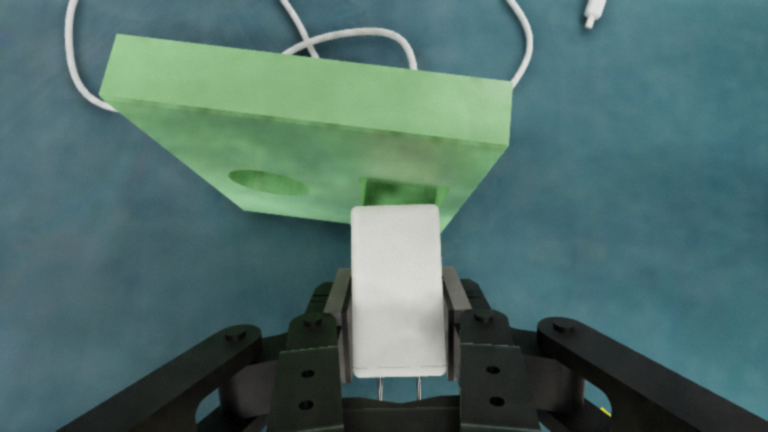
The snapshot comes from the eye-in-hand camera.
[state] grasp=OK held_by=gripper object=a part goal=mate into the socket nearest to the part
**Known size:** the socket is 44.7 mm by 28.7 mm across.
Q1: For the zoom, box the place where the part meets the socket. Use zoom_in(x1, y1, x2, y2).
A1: zoom_in(190, 62, 560, 432)
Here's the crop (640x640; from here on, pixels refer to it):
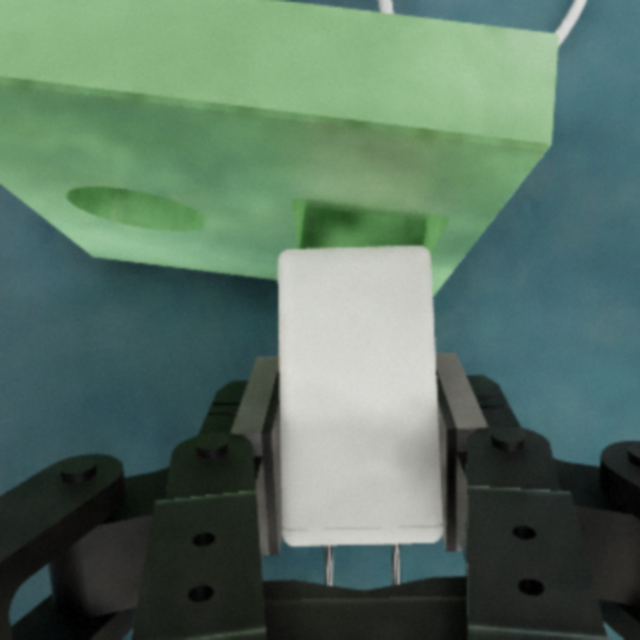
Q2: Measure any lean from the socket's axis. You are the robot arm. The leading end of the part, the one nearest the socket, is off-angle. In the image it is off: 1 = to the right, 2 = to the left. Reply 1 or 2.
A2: 2
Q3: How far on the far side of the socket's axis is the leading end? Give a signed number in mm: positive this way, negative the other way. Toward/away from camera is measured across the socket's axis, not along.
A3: -2
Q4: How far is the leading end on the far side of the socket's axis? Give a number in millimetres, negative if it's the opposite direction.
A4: -2
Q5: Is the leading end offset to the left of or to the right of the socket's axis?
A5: left
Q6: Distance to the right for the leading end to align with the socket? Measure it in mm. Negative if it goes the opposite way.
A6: 2
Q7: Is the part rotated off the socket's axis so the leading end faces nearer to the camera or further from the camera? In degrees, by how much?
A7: 4° nearer
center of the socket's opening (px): [364, 239]
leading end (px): [353, 264]
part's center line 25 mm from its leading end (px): [357, 389]
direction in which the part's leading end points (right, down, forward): [-0.03, -0.99, 0.15]
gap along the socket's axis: 6 mm
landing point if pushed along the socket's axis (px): [356, 235]
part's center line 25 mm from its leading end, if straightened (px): [338, 388]
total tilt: 10°
